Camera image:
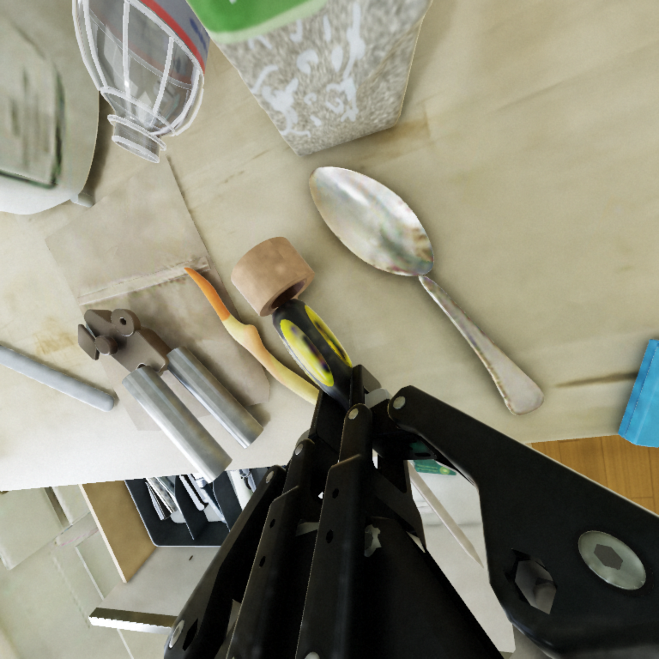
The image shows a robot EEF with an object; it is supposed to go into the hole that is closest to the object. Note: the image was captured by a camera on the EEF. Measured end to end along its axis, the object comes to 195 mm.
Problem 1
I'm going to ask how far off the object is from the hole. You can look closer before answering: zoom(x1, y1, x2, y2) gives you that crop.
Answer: zoom(210, 240, 400, 430)
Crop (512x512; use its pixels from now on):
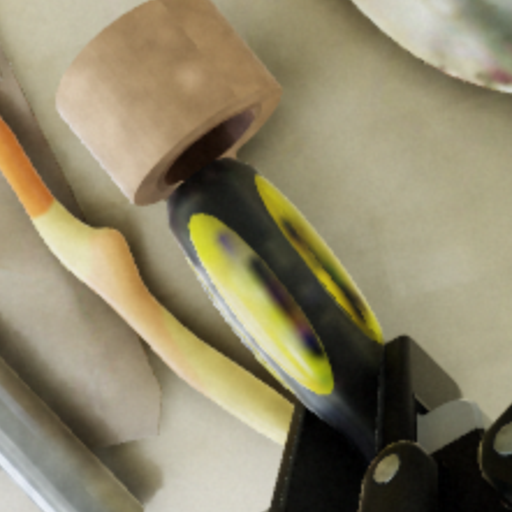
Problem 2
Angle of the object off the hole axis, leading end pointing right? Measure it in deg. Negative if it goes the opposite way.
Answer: 1
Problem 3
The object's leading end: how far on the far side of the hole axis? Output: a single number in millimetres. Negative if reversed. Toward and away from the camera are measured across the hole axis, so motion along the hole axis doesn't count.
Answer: 3
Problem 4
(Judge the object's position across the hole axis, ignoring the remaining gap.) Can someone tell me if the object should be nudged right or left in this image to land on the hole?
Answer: It should be nudged right.
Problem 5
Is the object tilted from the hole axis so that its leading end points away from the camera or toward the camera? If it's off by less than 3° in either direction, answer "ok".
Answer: ok
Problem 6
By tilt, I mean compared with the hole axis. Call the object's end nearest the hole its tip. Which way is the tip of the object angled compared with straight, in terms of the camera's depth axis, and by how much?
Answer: Away from the camera, 2°
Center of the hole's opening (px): (210, 148)
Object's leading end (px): (196, 178)
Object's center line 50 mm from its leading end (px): (331, 354)
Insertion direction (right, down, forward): [-0.63, -0.78, -0.01]
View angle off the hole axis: 77°
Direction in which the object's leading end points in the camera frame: [-0.61, -0.79, 0.02]
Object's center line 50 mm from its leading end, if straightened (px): (335, 349)
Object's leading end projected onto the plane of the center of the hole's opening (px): (189, 168)
